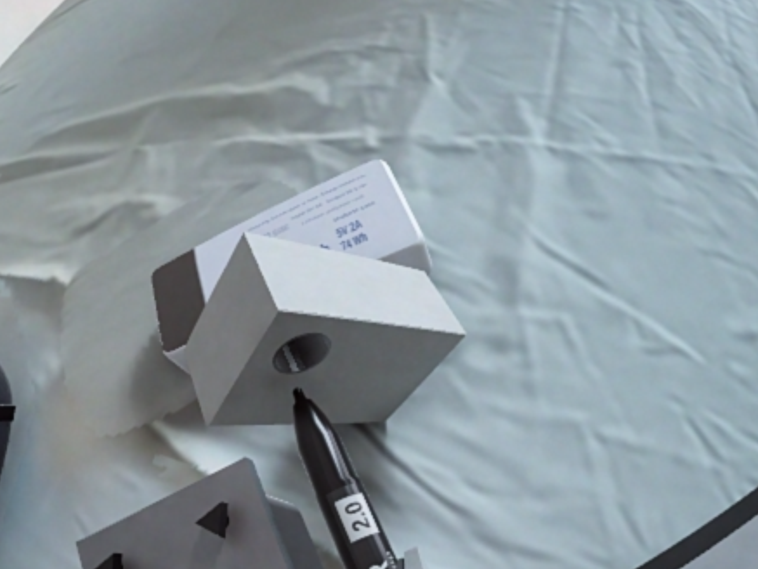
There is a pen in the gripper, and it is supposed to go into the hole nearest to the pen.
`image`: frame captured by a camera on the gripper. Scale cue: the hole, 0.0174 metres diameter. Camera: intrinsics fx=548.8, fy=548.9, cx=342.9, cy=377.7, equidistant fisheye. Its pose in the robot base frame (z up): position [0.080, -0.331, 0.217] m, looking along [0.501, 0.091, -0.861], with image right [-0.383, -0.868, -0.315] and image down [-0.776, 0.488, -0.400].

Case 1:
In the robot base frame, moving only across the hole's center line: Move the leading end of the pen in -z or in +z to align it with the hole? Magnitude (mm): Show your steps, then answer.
Move right ≈ 6.3 mm, along [0.00, -0.98, -0.18]
Move away from the camera ≈ -11.7 mm, along [0.00, 0.18, -0.98]
z: 6.3 × -0.18 + -11.7 × -0.98 = 10.3 mm
Answer: +z, 10.3 mm
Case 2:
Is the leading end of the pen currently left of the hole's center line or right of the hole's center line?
Left
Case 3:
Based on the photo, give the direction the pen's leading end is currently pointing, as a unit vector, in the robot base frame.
[1.00, -0.03, 0.06]
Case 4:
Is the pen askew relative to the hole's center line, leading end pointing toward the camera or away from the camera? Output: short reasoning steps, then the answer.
Leading end at [295, 387]
50 mm back along its center line: [354, 526]
If it were straight, that would be at [355, 522]
The difference has a component of 2.8 px away from the camera
At about 0.92 px/mm, that's 2.8 / 0.92 = 3.0 mm
Its back end leans asin(3.0 / 50) = 3° that way, so its leading end points toward the camera
Answer: Toward
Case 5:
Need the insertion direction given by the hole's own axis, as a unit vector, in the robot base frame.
[1.00, 0.00, 0.00]
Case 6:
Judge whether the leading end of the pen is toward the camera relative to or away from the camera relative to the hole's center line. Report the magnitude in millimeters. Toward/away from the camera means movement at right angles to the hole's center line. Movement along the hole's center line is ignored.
Away, 11.7 mm
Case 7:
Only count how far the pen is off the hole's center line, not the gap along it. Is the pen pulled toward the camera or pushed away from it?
pushed
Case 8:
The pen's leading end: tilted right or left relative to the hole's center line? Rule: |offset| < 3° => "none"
none
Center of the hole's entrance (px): [302, 354]
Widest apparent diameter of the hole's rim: 56 px
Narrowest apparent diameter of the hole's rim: 31 px
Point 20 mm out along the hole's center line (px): [325, 405]
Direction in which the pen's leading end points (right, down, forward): [-0.38, -0.81, 0.45]
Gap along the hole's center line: 3.0 mm
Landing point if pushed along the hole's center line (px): [292, 380]
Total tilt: 4°
